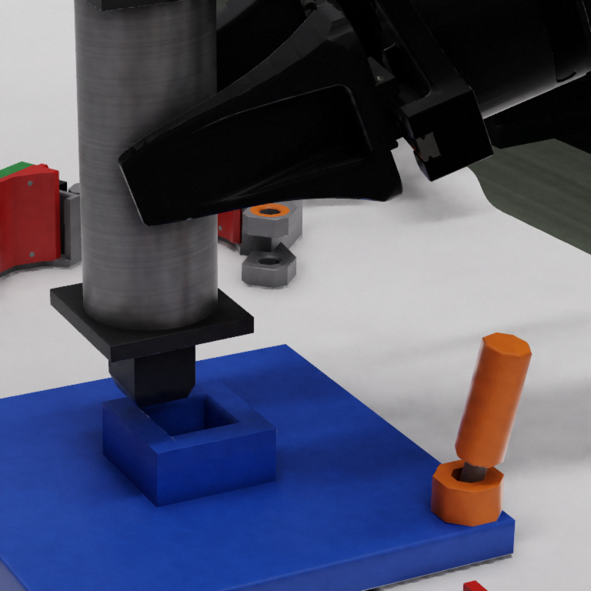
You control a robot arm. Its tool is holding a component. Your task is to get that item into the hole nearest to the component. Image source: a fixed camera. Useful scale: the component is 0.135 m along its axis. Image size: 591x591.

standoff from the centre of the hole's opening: 8 mm
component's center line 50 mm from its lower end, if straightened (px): (152, 238)
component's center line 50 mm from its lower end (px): (149, 240)
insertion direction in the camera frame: [-0.02, 0.93, 0.38]
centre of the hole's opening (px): (188, 414)
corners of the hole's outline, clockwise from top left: (139, 407), (205, 393), (238, 421), (171, 435)

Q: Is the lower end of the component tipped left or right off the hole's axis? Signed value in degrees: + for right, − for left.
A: 1

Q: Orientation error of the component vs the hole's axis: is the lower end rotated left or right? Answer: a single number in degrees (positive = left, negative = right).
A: -1
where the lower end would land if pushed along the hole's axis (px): (152, 415)

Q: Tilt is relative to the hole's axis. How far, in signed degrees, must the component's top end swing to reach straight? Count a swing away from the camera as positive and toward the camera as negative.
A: +2°

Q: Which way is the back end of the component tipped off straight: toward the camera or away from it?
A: The back end is tipped toward the camera.
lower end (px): (152, 392)
